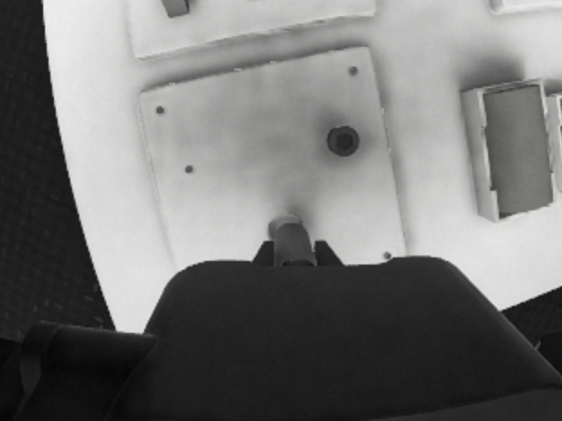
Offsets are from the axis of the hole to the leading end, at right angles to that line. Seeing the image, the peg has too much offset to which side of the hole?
The right
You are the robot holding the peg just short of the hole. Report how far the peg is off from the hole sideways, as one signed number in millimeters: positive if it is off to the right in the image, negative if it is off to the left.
+2.0 mm
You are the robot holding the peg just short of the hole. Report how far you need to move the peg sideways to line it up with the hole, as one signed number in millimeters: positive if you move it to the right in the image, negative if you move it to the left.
-2.0 mm
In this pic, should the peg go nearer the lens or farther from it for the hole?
Nearer
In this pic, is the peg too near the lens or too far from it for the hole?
Too far
